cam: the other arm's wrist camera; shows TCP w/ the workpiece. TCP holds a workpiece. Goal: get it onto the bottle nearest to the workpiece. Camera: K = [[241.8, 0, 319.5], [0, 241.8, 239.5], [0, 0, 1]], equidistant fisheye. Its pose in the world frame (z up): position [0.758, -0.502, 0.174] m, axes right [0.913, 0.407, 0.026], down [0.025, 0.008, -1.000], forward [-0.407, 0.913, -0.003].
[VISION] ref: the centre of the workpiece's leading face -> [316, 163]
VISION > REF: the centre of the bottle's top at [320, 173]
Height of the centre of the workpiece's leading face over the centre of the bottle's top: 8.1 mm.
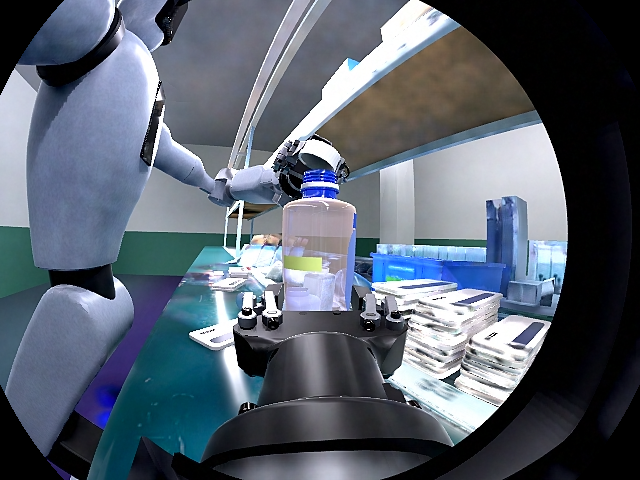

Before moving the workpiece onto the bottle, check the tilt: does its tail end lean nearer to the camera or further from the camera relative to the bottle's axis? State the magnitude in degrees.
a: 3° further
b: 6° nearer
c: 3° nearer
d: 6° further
d

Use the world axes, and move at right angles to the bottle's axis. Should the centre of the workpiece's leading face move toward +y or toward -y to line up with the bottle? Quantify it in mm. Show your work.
Move to the right ≈ 3.9 mm, along [0.91, 0.42, 0.00]
Move further from the camera ≈ 4.3 mm, along [-0.42, 0.91, 0.00]
y: 3.9 × 0.42 + 4.3 × 0.91 = 5.6 mm
So: +y, 5.6 mm

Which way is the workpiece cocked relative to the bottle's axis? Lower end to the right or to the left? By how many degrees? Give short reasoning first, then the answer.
Lower end at [316, 163]
10 mm back along its center line: [320, 155]
If it were straight, that would be at [316, 153]
The difference has a component of 4.2 px to the right
At about 1.07 px/mm, that's 4.2 / 1.07 = 3.9 mm
Its tail end leans asin(3.9 / 10) = 23° that way, so its lower end points to the left
So: left, 23°

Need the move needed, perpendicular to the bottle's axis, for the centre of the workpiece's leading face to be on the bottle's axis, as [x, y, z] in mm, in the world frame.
[1.7, 5.5, 0.0]

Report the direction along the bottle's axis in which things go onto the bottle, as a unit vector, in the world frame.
[0.00, 0.00, -1.00]

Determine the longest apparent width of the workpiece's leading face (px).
40 px

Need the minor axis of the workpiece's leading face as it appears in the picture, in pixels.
14 px

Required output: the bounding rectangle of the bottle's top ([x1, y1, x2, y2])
[303, 169, 336, 177]

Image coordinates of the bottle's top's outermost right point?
[336, 174]

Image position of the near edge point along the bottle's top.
[320, 169]

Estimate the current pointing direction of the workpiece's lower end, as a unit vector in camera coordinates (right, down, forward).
[-0.42, 0.90, -0.09]

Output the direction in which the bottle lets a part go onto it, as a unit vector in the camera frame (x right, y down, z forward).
[-0.03, 1.00, 0.00]

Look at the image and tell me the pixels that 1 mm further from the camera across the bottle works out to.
0.3

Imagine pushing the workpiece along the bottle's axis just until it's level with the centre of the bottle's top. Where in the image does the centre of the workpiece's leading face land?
[315, 172]

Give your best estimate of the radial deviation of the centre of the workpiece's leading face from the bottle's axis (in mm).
5.8 mm

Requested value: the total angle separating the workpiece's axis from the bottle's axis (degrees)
24°
